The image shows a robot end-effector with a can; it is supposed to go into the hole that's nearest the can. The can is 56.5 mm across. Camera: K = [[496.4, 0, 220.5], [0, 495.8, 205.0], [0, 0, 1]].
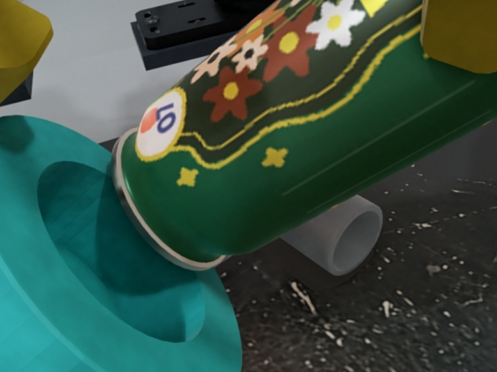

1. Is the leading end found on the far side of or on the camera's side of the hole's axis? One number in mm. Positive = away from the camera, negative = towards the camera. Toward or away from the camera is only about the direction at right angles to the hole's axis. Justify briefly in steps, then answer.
Leading end at (172, 198), hole at (130, 245)
Gap along the axis ≈ 7.0 mm
Pushed straight in, it lands at (157, 211)
Its miss has a component of 42.5 px away from the camera
Scale that way ≈ 1.29 px/mm
Offset = 42.5 / 1.29 = 32.9 mm
Answer: 32.9
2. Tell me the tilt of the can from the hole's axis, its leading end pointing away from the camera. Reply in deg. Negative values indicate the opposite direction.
13
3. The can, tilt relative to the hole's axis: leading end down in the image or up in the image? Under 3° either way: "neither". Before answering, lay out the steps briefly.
Leading end at (172, 198)
50 mm back along its center line: (295, 115)
If it were straight, that would be at (288, 98)
The difference has a component of 17.4 px down in the image
At about 3.35 px/mm, that's 17.4 / 3.35 = 5.2 mm
Its tail end leans asin(5.2 / 50) = 6° that way, so its leading end points up in the image
Answer: Up
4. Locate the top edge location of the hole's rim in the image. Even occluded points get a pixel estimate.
(55, 161)
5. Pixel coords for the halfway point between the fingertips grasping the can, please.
(445, 47)
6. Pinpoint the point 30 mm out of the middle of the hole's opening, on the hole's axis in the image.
(211, 176)
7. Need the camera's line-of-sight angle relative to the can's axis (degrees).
58
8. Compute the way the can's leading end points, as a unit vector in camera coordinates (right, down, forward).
[-0.75, 0.47, 0.46]
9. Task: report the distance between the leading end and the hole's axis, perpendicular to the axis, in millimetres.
33.2
